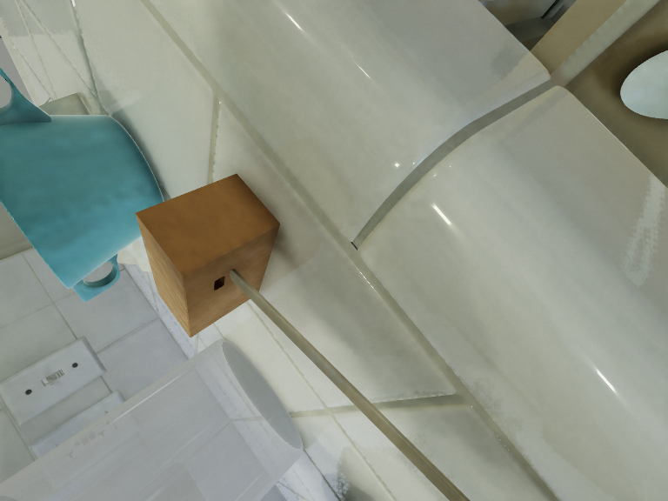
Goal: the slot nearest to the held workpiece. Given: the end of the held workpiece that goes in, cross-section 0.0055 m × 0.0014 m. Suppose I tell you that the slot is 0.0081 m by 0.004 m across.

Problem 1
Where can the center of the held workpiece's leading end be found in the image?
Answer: [231, 272]
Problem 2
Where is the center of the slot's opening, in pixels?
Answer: [219, 283]
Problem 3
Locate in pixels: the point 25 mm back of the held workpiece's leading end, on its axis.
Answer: [280, 321]
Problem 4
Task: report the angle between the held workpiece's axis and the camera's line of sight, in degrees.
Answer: 58°
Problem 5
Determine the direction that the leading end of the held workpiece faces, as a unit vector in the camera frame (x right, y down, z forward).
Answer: [-0.72, -0.58, 0.38]
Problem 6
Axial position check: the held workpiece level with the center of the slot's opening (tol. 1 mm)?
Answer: Yes
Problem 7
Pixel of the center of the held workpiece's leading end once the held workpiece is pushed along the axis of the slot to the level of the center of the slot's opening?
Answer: [230, 270]
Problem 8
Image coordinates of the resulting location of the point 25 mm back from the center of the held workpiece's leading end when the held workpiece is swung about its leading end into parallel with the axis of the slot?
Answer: [277, 329]
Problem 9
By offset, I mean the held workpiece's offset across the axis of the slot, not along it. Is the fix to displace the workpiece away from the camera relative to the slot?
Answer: Yes
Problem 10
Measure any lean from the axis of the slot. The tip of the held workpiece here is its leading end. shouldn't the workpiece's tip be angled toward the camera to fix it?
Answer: yes
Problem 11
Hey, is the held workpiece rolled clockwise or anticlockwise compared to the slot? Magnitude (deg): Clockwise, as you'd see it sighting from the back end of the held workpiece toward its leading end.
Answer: Can't tell exactly from this view: probably between 13° clockwise and 15° anticlockwise. A closer look or another angle would help.
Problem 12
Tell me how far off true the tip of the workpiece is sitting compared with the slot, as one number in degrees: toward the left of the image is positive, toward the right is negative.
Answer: 5°
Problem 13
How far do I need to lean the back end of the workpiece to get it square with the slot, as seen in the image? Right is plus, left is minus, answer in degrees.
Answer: -5°
